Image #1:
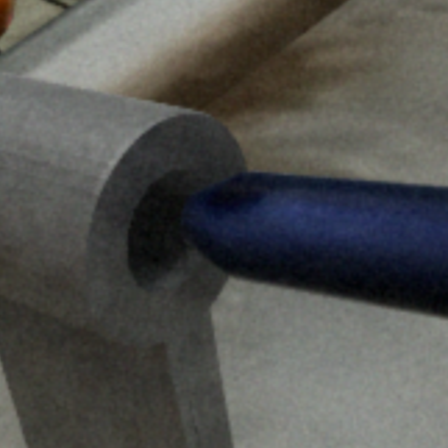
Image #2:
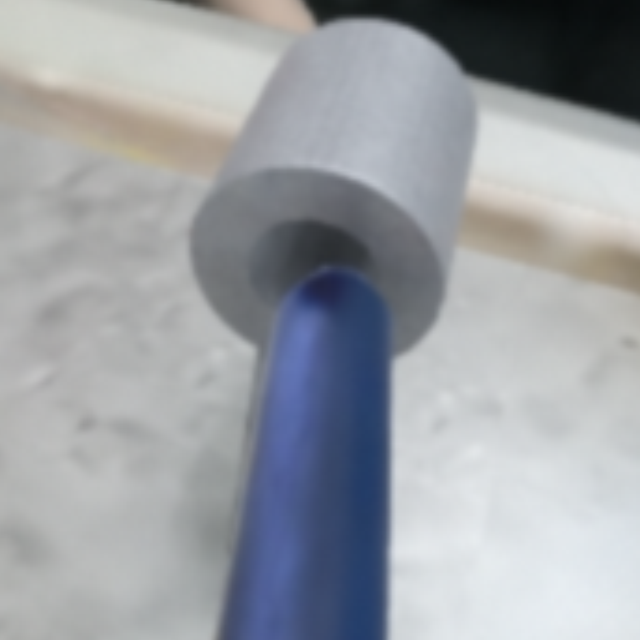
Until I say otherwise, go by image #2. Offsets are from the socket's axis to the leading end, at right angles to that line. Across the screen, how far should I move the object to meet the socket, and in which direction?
2.3 mm to the left
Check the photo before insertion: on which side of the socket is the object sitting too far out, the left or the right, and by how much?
The right, 2.3 mm
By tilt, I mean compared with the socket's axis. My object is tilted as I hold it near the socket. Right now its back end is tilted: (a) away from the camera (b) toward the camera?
b
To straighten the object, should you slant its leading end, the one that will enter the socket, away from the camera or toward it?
toward
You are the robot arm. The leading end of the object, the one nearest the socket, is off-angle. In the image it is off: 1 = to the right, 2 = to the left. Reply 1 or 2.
2
